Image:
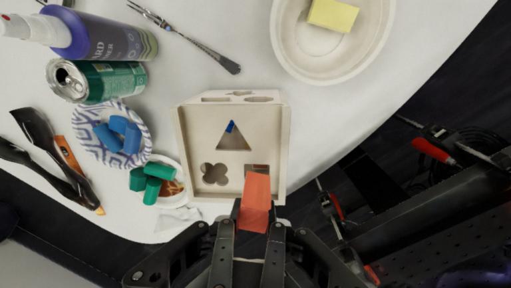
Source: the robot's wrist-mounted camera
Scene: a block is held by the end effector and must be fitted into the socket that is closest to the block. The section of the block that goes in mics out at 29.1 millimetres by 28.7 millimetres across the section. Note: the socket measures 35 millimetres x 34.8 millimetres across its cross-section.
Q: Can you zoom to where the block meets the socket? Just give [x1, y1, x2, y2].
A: [220, 120, 320, 220]
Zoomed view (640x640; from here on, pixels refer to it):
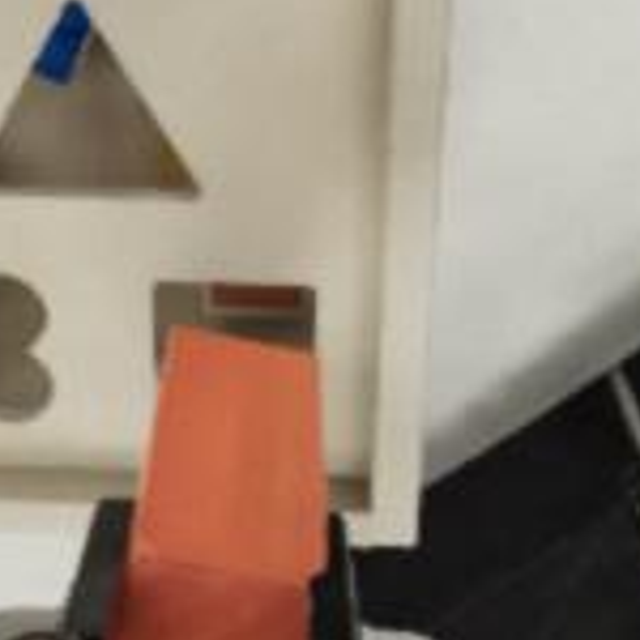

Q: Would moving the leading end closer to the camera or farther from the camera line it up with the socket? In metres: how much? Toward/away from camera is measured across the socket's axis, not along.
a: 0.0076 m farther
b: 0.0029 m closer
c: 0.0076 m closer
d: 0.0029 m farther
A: a

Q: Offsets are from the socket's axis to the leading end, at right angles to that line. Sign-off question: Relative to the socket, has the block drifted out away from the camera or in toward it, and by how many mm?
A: In toward the camera, 7.6 mm
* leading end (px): (232, 399)

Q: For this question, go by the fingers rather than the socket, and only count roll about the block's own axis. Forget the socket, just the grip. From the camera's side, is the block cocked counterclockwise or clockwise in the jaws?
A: clockwise

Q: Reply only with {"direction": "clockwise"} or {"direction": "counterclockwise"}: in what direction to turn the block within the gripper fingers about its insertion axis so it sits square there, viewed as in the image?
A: {"direction": "counterclockwise"}
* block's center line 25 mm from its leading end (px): (225, 486)
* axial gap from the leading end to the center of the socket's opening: 0.0267 m
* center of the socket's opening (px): (234, 353)

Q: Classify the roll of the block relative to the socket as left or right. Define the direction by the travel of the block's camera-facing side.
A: right

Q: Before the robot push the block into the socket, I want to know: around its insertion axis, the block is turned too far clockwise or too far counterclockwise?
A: Too far clockwise
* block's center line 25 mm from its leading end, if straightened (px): (221, 485)
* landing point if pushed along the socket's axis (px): (240, 324)
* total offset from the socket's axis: 0.0076 m
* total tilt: 2 deg
